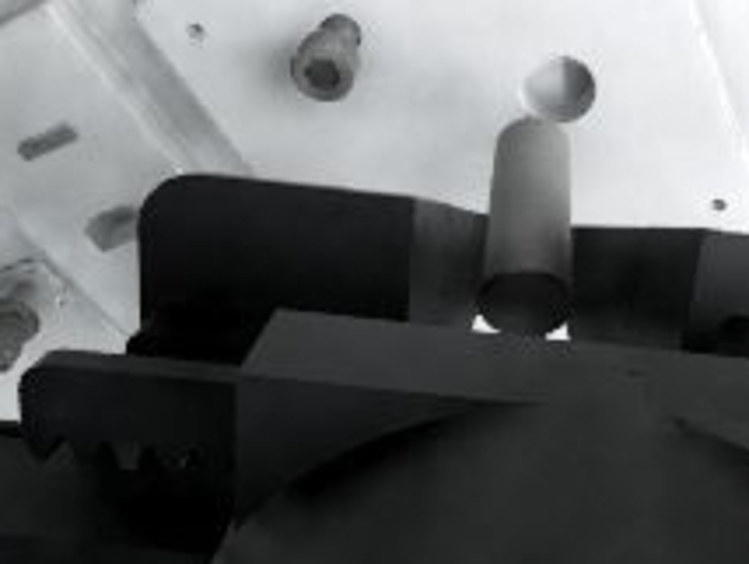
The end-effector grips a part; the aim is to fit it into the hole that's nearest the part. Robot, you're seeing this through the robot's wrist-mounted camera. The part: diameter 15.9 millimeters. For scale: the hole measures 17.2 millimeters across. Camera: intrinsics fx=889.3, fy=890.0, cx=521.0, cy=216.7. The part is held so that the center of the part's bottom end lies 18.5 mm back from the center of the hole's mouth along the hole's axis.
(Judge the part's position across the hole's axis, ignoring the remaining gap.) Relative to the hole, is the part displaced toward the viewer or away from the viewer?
Away from the viewer
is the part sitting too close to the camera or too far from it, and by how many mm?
too far from the camera, 3.5 mm
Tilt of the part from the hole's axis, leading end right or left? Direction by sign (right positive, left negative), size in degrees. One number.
+1
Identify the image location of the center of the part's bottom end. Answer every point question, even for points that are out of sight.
[533, 148]
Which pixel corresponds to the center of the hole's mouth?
[557, 91]
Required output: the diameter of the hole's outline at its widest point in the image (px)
76 px
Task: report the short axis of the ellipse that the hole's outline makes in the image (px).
67 px
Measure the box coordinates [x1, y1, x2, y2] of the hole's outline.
[518, 56, 595, 124]
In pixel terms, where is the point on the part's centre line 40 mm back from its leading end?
[526, 270]
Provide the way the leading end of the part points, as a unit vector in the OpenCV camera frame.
[0.04, -0.60, 0.80]
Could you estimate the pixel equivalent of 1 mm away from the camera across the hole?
3.9
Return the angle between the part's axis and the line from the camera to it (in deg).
32 deg
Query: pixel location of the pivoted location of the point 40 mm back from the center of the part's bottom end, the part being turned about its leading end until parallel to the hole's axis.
[530, 271]
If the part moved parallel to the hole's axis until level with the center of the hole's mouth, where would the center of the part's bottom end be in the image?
[534, 104]
